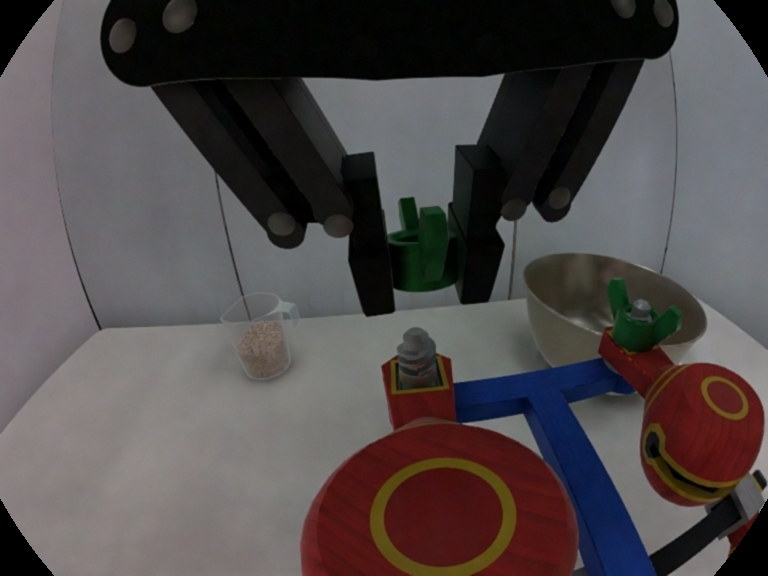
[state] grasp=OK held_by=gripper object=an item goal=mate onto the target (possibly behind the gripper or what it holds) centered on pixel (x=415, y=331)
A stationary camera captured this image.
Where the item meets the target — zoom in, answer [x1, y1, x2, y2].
[340, 190, 550, 400]
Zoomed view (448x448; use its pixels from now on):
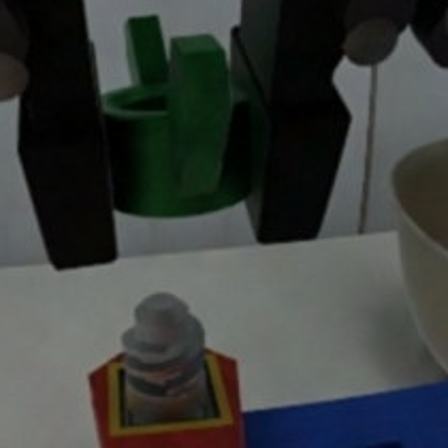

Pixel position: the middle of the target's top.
[161, 301]

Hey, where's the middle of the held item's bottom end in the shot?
[177, 189]

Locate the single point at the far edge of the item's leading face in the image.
[175, 165]

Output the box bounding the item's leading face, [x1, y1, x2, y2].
[99, 164, 255, 221]

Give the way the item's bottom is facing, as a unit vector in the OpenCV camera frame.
[0.11, 0.92, 0.37]

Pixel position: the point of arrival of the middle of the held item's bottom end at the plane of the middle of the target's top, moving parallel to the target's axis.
[178, 302]

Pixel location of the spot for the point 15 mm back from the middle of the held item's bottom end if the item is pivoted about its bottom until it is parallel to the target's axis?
[173, 60]

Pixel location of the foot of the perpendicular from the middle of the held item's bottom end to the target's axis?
[158, 188]

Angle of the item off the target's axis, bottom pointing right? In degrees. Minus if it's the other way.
+2.7

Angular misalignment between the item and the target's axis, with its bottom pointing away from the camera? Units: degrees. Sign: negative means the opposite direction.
-2.7

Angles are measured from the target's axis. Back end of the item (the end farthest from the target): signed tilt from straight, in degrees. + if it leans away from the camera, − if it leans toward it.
2.7°
